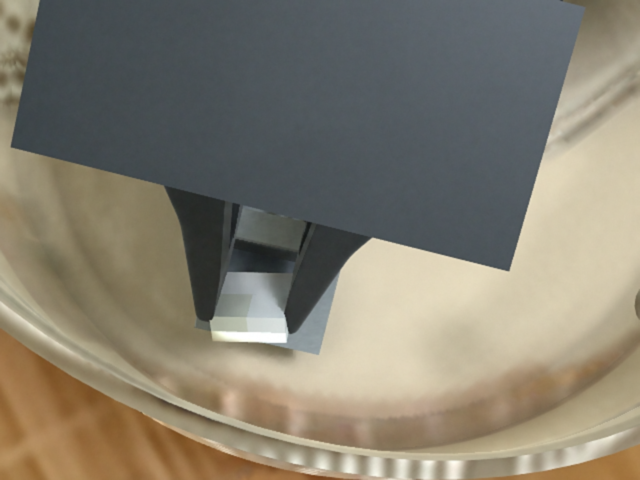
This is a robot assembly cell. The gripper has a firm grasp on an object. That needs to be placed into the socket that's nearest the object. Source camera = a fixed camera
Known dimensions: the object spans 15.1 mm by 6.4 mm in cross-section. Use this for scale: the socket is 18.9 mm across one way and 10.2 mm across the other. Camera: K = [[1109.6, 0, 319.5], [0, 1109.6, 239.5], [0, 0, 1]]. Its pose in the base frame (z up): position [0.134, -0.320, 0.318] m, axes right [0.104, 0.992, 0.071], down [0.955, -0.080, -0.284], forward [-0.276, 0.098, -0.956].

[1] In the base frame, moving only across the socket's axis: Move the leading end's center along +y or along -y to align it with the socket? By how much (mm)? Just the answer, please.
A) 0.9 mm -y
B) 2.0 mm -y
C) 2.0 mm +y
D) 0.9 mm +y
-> A
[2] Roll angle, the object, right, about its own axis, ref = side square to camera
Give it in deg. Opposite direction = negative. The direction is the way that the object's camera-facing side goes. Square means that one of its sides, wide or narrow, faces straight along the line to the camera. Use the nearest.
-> -16.6
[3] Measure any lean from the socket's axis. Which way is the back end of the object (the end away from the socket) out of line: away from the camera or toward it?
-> Toward it
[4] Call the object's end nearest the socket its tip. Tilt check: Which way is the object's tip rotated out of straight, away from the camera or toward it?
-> The tip is rotated 2.8° away from the camera.
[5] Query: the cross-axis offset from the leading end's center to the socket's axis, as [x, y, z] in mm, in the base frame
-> [4.7, -0.9, -6.7]
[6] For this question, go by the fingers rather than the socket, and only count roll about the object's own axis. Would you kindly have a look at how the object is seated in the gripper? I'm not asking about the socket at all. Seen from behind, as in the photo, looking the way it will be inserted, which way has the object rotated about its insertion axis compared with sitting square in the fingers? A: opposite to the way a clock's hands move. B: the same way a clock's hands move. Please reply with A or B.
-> A
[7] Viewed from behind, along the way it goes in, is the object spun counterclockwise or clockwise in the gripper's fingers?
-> counterclockwise
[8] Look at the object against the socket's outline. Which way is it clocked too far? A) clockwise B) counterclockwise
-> B
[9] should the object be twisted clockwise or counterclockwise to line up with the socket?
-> clockwise
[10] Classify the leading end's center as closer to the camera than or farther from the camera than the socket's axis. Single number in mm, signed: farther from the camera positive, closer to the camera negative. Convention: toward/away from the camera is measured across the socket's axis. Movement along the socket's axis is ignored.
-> -8.1
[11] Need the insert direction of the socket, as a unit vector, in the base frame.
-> [-0.78, 0.24, -0.58]
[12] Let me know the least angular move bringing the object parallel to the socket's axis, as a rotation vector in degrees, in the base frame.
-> [1, 3, 0]
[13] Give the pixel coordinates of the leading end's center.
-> [259, 284]
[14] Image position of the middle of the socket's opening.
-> [269, 264]
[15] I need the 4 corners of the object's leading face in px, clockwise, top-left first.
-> [222, 271], [294, 273], [296, 297], [226, 296]
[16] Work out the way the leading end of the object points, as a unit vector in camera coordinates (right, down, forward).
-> [0.11, -0.56, 0.82]
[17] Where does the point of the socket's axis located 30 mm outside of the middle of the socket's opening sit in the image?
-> [247, 353]
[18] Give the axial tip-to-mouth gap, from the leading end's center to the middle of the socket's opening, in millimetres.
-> 17.5
